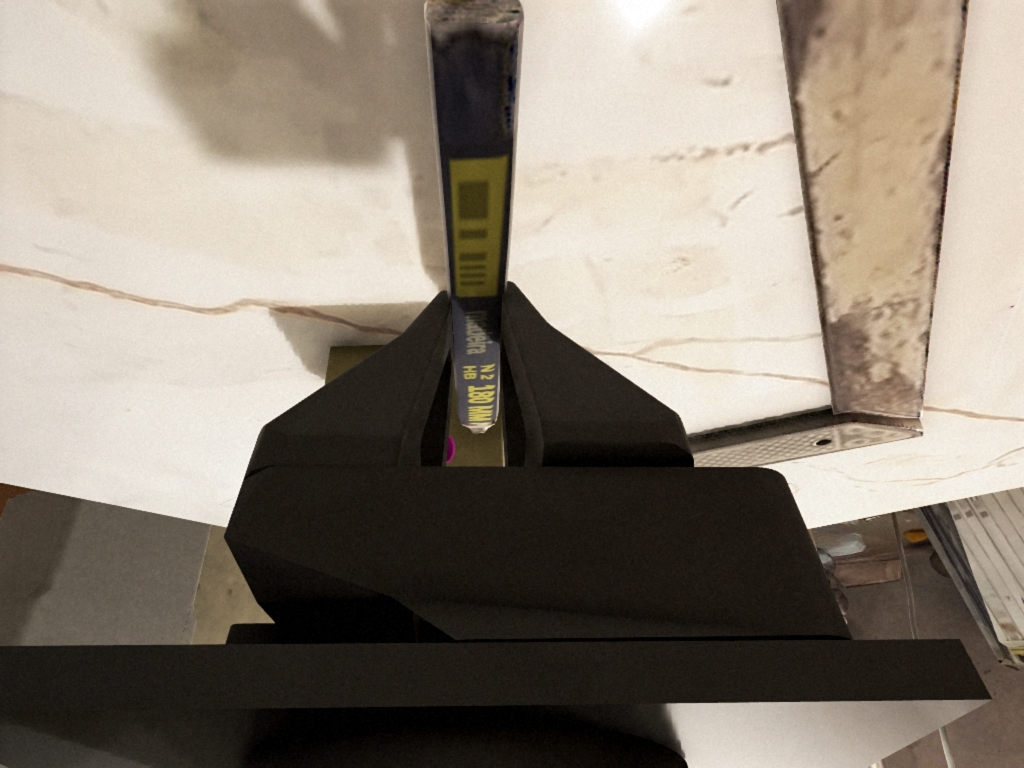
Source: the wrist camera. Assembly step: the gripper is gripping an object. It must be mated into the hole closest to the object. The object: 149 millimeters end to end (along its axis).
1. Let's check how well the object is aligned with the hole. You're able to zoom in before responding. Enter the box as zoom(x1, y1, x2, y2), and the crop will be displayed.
zoom(370, 290, 590, 510)
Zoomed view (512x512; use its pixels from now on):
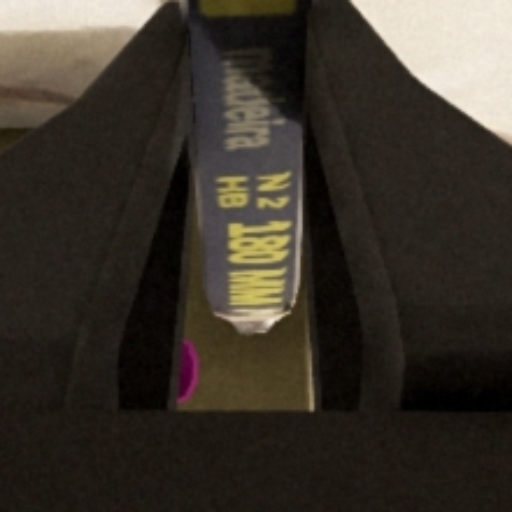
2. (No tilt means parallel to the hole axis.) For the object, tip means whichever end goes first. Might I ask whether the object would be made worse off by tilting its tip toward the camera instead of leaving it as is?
No
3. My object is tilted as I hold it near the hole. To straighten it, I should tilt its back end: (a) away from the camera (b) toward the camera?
a
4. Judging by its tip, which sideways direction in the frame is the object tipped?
Left
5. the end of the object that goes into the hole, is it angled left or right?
left
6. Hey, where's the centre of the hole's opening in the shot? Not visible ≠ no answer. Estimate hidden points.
(141, 371)
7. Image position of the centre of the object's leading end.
(253, 329)
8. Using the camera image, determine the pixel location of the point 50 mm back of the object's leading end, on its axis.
(251, 172)
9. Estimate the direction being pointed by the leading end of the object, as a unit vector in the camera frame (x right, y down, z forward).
[-0.05, 0.45, 0.89]
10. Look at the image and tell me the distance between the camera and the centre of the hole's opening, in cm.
22.3 cm
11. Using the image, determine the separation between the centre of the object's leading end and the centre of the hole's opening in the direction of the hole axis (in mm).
8 mm
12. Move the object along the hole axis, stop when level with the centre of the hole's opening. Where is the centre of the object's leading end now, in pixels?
(257, 351)
